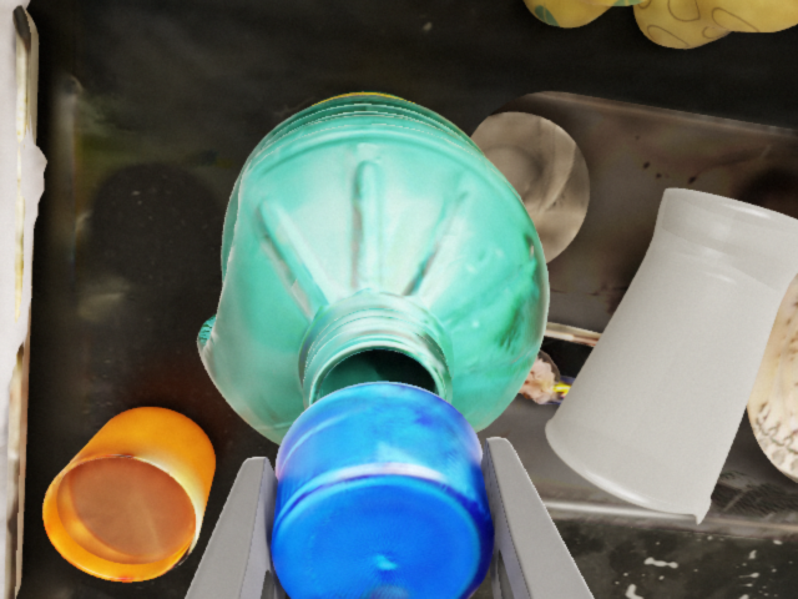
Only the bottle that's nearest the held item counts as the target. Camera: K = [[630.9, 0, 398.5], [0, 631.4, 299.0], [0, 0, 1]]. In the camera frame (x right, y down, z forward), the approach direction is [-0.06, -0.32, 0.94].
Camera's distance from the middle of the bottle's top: 12.5 cm
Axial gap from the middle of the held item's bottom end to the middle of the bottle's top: 17 mm
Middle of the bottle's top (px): (378, 407)
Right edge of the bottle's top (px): (448, 402)
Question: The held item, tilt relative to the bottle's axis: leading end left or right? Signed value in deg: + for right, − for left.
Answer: 0
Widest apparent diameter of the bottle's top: 139 px
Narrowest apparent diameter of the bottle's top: 123 px
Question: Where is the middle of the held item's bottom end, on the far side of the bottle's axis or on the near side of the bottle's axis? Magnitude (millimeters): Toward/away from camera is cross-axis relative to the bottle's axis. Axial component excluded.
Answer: Far side, 2 mm
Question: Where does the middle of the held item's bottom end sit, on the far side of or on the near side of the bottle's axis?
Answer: Far side
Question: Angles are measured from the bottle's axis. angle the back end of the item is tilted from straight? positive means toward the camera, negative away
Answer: -6°
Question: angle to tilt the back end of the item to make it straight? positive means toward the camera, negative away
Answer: +6°
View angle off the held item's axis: 39 deg
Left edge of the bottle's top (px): (308, 412)
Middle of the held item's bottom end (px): (380, 466)
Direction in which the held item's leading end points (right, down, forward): [-0.06, -0.42, 0.91]
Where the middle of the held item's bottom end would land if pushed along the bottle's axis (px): (377, 415)
